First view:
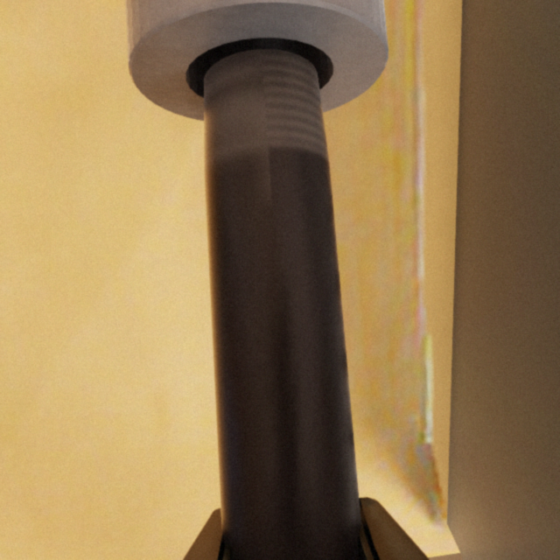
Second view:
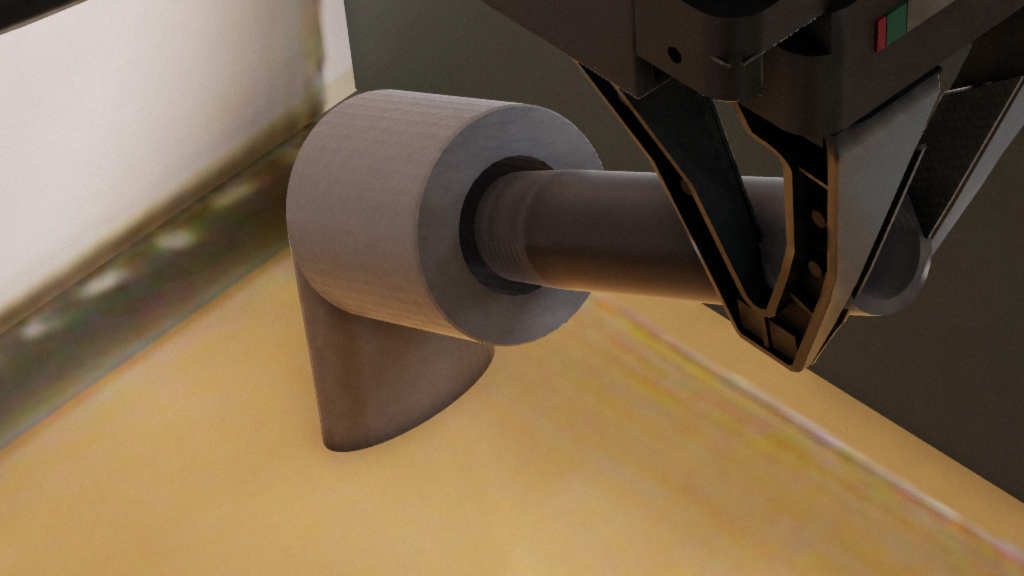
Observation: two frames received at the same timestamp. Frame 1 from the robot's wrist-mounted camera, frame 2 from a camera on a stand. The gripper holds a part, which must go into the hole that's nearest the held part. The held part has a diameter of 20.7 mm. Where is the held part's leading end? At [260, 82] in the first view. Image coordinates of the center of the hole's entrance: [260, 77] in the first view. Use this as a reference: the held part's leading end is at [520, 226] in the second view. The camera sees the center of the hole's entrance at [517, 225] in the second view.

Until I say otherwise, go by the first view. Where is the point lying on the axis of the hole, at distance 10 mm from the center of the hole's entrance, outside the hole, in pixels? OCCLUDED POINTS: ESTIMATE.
[264, 134]
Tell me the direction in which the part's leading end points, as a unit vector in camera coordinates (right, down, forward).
[-0.07, -0.99, 0.16]
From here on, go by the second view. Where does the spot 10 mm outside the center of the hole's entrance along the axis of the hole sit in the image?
[550, 231]
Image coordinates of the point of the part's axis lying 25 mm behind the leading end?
[602, 231]
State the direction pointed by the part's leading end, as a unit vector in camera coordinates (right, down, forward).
[-0.56, -0.06, 0.83]
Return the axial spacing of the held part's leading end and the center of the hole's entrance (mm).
1 mm
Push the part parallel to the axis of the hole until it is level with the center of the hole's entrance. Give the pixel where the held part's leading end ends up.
[517, 225]
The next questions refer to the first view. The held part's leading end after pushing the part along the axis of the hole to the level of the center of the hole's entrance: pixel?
[260, 77]
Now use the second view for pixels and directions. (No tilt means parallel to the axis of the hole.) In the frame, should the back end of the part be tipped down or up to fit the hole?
down
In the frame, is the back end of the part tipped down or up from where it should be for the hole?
up
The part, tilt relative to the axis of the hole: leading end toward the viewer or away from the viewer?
away
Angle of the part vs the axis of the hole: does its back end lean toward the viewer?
yes
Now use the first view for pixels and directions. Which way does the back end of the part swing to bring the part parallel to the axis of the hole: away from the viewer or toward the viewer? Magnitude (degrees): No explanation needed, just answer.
away, 4°
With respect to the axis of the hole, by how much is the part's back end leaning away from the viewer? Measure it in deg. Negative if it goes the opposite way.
-4
